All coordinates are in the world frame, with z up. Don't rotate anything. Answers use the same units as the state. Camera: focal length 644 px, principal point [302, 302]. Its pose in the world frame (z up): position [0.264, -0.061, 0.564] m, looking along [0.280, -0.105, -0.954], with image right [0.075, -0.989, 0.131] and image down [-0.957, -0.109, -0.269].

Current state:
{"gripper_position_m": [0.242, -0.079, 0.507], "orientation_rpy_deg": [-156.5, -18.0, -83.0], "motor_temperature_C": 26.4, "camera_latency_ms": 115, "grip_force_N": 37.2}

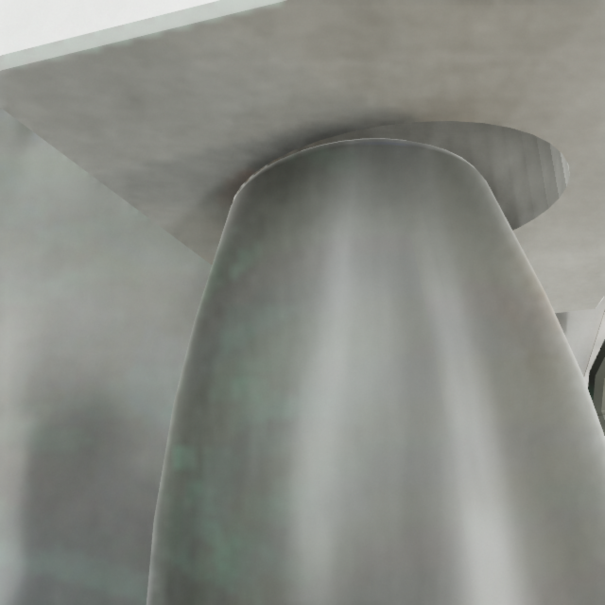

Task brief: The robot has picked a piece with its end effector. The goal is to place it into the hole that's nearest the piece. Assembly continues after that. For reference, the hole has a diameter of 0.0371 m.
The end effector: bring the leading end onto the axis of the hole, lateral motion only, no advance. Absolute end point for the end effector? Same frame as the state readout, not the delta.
[0.243, -0.085, 0.499]
